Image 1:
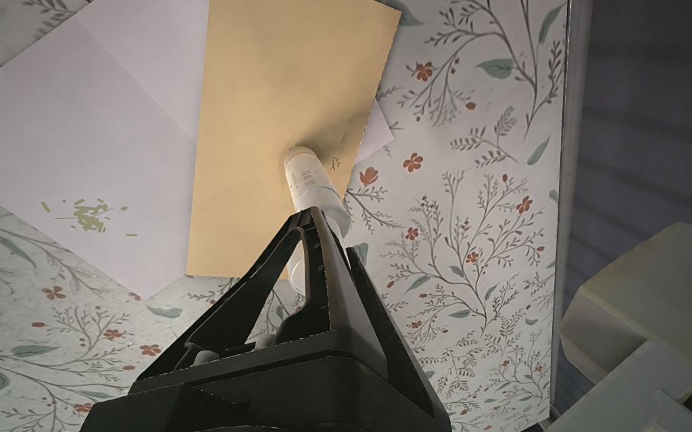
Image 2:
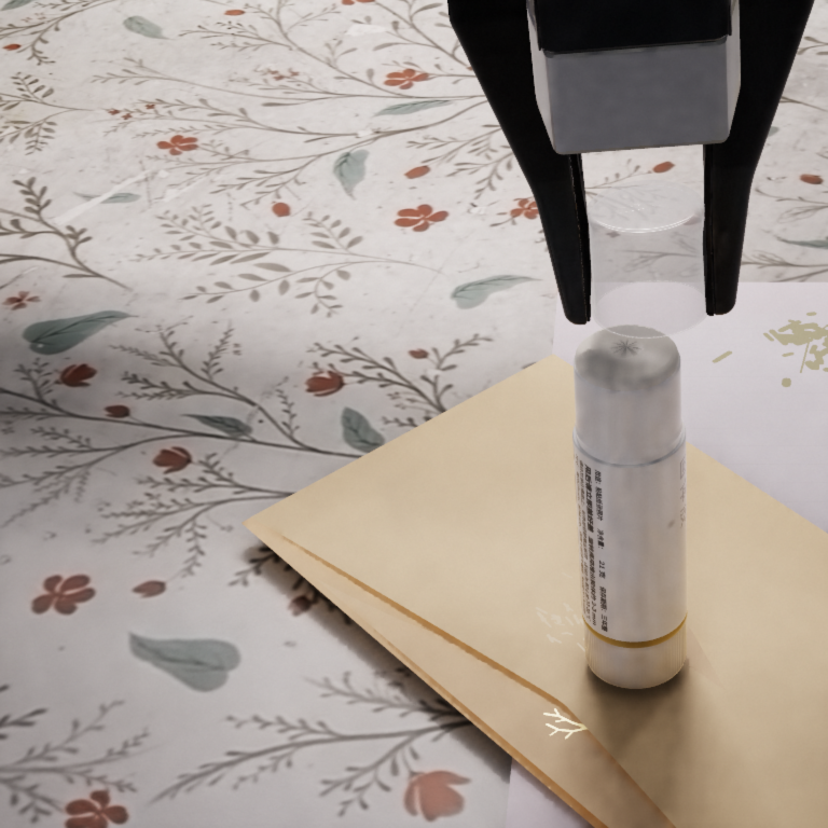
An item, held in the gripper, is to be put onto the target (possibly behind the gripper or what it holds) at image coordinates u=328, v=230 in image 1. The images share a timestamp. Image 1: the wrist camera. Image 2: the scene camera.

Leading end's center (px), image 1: (312,236)
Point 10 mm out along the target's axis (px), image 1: (333,242)
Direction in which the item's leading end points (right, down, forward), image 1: [-0.21, -0.57, 0.80]
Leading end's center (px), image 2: (651,308)
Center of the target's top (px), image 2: (626,346)
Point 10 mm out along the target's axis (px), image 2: (625,308)
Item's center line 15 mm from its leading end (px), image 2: (647,247)
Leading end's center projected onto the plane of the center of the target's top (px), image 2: (651,327)
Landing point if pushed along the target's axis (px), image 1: (310,231)
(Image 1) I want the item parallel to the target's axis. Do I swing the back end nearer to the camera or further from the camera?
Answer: Nearer
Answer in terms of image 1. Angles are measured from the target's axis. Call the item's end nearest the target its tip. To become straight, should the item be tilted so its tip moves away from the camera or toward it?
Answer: It should be tilted so its tip moves away from the camera.
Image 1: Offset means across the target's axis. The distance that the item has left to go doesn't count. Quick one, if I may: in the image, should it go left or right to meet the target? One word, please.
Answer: right
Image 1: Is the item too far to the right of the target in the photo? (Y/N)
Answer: N
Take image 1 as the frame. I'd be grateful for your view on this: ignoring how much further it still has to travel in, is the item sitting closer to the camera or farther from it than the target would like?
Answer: closer
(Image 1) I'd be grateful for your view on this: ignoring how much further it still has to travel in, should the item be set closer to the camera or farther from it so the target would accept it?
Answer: farther
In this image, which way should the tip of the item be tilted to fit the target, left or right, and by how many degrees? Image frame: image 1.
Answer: Left, 4 degrees
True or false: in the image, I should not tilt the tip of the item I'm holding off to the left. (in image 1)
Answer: False
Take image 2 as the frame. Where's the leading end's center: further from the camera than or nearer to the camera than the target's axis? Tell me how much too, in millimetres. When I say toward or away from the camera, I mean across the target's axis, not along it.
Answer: Further, 7 mm
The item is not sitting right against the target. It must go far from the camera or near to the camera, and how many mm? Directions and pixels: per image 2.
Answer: Near to the camera, by 7 mm.
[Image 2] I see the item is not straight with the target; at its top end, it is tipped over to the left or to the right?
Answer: It is tipped to the left.
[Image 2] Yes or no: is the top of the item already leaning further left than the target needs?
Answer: yes
